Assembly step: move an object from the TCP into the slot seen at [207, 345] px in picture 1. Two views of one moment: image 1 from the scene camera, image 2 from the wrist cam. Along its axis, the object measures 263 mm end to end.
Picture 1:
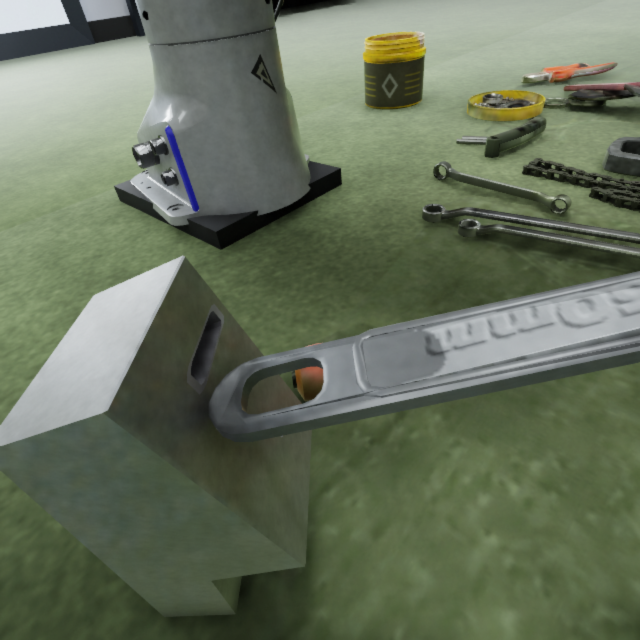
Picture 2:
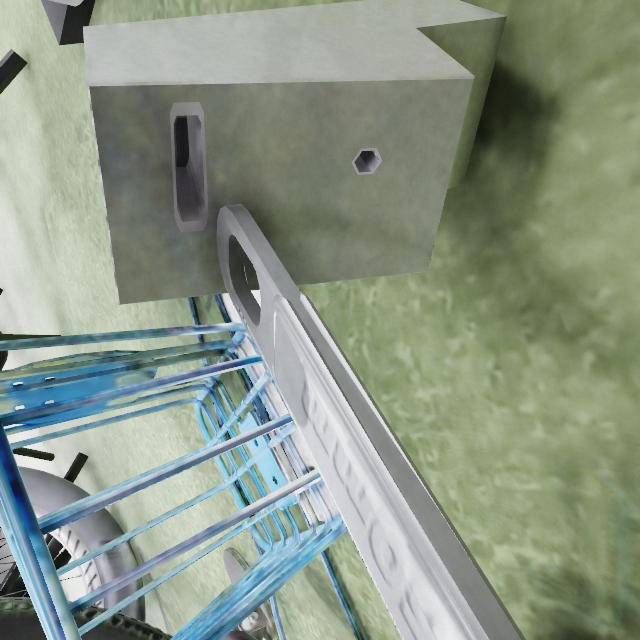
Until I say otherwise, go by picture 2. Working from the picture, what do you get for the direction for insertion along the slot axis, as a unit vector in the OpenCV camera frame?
[-0.28, -0.64, 0.72]

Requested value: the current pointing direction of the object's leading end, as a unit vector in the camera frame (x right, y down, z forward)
[-0.40, -0.61, 0.69]

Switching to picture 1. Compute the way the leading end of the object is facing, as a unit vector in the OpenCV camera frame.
[-0.95, 0.23, 0.21]

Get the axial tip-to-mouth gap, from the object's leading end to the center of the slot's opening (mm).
0.7 mm

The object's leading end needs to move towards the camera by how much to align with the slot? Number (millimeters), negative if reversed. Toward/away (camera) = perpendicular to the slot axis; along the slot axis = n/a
-7.4

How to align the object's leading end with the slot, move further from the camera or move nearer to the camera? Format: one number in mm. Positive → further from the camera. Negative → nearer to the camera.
7.4

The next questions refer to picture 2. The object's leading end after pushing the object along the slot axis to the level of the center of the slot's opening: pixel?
(223, 230)

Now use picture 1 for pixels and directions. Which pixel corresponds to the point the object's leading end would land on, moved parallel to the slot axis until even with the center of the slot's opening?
(210, 406)

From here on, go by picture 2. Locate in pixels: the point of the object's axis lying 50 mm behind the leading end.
(304, 372)

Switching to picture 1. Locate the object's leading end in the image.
(212, 405)

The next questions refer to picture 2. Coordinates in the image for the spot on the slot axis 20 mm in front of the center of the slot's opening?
(203, 219)

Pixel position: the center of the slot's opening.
(189, 171)

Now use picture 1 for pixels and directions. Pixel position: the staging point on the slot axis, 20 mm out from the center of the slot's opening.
(270, 322)

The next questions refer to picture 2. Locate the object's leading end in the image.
(224, 231)

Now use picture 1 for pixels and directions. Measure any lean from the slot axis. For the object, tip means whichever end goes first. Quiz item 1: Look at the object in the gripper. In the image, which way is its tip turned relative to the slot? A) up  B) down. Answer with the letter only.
A

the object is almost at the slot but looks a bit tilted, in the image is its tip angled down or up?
its tip is angled up.

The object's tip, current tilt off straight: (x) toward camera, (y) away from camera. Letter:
x

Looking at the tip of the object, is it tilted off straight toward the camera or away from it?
Toward

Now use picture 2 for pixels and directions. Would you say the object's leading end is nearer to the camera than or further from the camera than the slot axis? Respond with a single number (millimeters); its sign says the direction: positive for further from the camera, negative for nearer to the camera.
17.1

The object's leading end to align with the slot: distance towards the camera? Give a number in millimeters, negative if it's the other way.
17.1

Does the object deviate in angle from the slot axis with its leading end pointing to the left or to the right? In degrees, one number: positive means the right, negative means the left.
-7

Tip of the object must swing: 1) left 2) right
2
